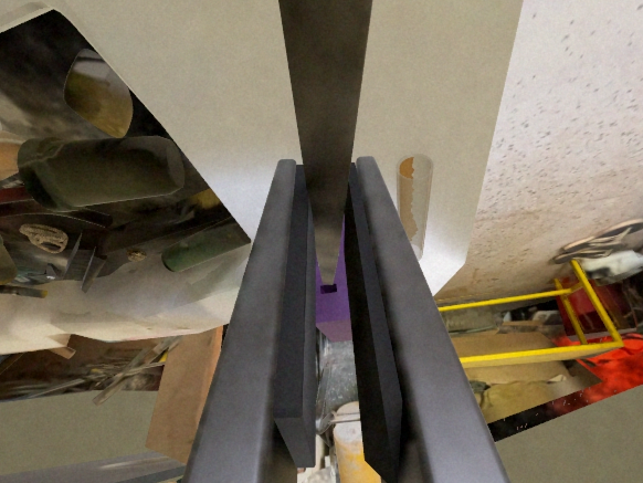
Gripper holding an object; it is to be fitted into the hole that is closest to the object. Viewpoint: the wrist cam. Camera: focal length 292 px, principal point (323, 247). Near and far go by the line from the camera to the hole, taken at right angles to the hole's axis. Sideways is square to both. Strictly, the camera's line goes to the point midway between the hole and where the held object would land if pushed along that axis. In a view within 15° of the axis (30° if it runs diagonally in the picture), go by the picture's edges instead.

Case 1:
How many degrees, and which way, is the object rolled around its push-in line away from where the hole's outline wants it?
14° clockwise.
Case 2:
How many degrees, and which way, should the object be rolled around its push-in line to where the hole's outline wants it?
14° counterclockwise.
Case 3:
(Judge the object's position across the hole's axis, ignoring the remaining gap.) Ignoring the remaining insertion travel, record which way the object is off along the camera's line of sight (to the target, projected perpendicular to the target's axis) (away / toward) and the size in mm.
Toward, 1.2 mm
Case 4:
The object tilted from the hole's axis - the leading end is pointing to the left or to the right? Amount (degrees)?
Left, 5°
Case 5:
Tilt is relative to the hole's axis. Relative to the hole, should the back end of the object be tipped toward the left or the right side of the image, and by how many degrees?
Toward the left side, 5 degrees
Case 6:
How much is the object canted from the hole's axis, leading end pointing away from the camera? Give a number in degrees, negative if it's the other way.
18
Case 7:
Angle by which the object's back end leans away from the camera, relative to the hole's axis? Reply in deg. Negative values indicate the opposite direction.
-18
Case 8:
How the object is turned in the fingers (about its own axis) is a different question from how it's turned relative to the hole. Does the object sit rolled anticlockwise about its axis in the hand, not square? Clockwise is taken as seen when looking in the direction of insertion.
No
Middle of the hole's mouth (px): (328, 288)
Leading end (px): (327, 282)
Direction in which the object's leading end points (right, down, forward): [0.01, 0.28, 0.96]
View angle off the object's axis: 9°
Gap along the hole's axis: 1.08 cm
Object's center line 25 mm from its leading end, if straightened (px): (316, 263)
